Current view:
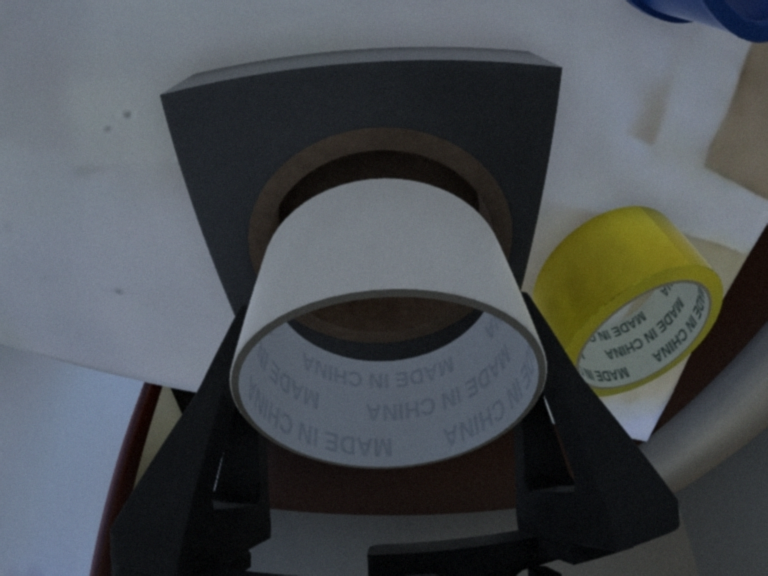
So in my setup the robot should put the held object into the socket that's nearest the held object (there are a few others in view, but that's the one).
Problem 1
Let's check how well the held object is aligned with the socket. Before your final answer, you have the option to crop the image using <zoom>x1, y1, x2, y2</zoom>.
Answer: <zoom>130, 110, 580, 560</zoom>
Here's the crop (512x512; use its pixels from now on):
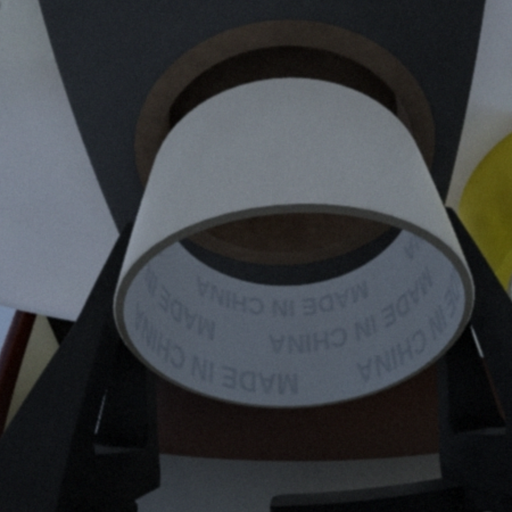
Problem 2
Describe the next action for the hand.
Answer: It's lined up and straight, so slide it straight in.
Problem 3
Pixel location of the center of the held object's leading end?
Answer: (288, 204)
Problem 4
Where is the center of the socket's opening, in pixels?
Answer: (286, 166)
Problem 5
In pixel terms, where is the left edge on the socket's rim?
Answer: (160, 175)
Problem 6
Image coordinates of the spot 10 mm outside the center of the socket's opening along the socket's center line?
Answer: (287, 186)
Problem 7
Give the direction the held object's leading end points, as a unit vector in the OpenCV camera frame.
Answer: [-0.04, -0.66, 0.75]
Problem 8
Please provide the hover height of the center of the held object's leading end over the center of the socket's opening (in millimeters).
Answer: 17.2
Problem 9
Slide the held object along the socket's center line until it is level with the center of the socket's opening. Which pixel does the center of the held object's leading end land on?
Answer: (286, 168)
